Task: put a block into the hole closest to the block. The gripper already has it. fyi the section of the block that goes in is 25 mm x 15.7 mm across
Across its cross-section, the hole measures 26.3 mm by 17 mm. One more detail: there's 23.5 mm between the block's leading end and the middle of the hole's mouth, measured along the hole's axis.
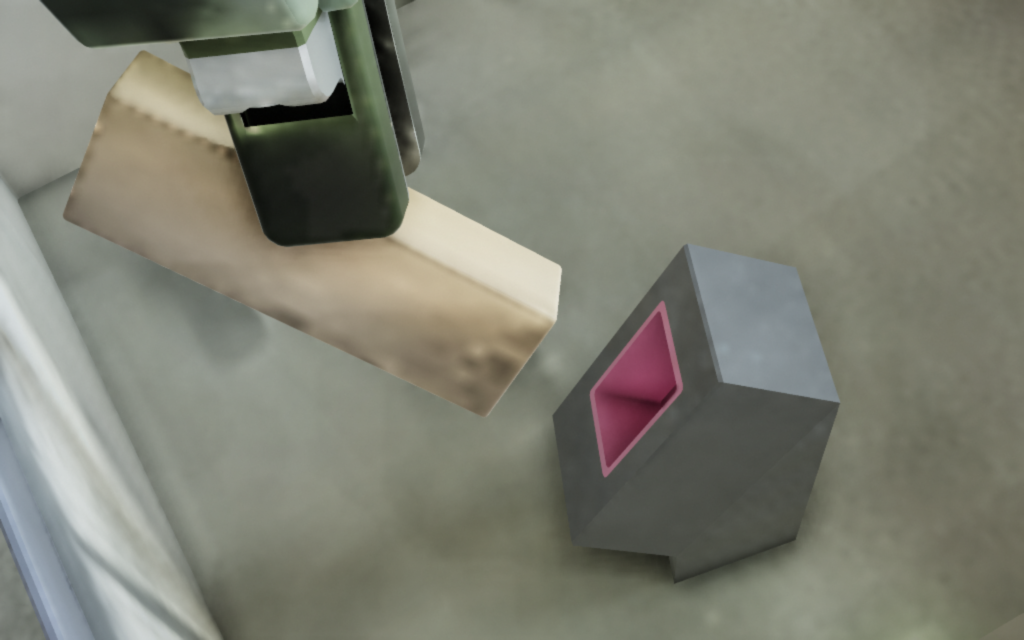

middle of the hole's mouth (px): (633, 391)
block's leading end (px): (524, 343)
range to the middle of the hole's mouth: 21.8 cm
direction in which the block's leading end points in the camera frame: [0.88, 0.43, 0.23]
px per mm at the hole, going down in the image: 5.7
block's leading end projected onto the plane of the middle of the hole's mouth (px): (647, 364)
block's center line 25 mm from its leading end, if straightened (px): (382, 318)
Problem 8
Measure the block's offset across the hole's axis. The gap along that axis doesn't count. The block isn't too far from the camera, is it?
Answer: No, it isn't.
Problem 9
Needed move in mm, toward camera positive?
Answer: -3.5 mm
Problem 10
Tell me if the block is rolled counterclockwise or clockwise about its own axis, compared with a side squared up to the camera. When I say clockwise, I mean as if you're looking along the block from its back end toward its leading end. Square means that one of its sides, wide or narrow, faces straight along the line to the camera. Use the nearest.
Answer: clockwise
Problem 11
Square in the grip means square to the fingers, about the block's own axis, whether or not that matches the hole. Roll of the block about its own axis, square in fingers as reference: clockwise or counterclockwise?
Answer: counterclockwise
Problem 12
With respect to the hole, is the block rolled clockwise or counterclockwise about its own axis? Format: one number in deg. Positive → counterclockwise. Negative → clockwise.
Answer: 9
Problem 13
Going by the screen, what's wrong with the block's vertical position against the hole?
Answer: It's high
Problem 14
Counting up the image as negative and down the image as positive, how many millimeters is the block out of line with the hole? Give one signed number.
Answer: -4.9 mm
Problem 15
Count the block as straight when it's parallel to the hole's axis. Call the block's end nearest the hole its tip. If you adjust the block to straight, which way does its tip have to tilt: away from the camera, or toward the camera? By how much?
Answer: Away from the camera, 8 degrees
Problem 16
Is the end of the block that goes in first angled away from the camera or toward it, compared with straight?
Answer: toward
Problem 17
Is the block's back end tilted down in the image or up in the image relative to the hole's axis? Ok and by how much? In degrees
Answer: 15° up
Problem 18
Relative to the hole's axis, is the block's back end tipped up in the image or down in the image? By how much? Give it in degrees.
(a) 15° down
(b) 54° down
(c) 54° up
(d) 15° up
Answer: d
